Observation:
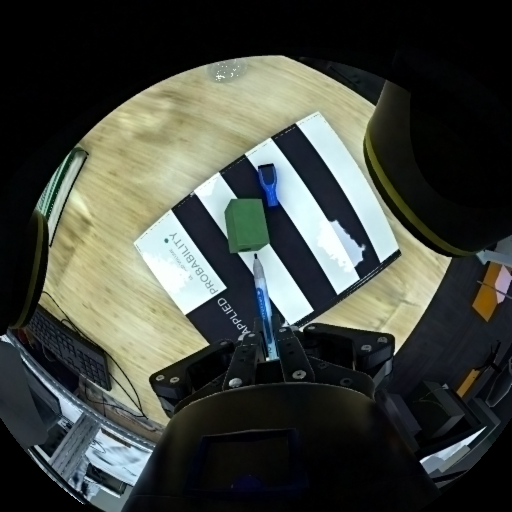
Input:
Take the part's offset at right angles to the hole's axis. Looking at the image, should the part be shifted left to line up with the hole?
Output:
Yes
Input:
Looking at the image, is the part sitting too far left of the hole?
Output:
No
